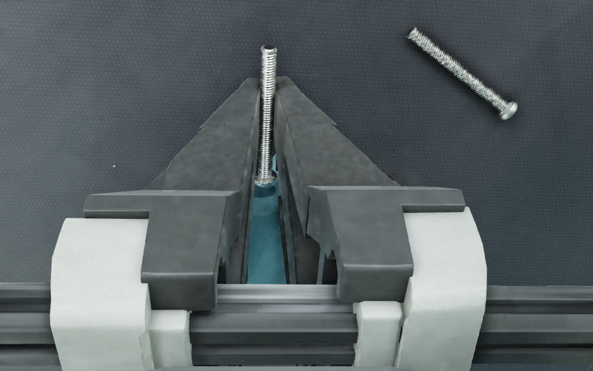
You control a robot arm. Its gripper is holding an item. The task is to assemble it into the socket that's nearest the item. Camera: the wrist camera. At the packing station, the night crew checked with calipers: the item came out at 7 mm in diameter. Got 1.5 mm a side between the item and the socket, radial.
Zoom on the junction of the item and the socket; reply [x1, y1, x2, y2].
[160, 90, 340, 270]
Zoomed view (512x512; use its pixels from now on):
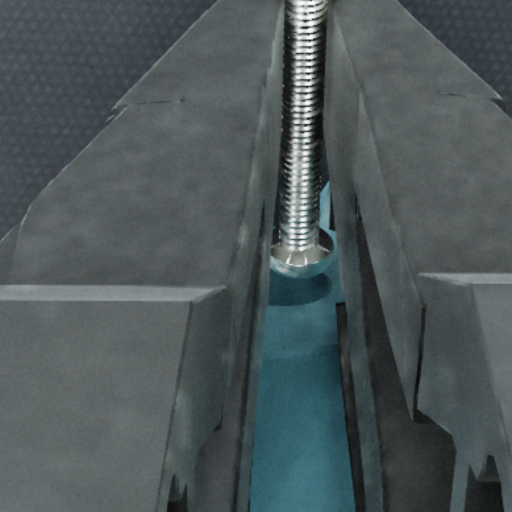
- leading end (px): (297, 264)
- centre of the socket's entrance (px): (281, 284)
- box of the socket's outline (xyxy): [231, 263, 332, 306]
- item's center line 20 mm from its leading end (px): (303, 96)
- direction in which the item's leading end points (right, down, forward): [-0.05, 0.78, 0.63]
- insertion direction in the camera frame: [-0.05, 0.91, 0.42]
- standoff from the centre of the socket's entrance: 2.4 mm
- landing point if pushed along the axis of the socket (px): (297, 286)
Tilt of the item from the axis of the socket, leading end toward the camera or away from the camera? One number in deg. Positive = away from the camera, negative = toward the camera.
14
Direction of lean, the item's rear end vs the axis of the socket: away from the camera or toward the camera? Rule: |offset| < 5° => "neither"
toward
